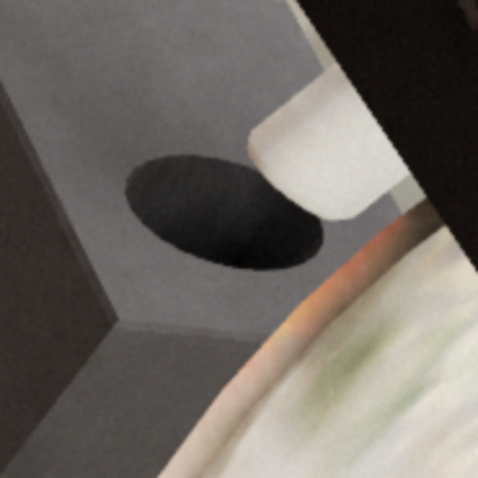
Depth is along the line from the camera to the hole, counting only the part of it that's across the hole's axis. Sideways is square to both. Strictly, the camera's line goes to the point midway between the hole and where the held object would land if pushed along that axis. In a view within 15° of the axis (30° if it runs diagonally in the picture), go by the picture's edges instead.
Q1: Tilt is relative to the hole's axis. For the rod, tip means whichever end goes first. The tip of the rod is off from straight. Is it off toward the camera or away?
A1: toward
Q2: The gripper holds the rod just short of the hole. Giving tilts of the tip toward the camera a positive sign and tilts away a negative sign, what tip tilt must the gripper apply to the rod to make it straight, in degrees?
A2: -15°
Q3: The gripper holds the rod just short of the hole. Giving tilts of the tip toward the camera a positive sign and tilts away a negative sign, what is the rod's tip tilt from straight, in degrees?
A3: +15°
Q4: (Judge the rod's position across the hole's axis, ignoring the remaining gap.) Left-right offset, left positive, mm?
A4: -2 mm
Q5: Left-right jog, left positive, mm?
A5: 2 mm
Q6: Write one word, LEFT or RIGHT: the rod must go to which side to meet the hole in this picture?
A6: LEFT
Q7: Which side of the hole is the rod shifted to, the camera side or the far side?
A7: The camera side, 2 mm.
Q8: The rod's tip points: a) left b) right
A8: a
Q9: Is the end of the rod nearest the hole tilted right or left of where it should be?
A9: left
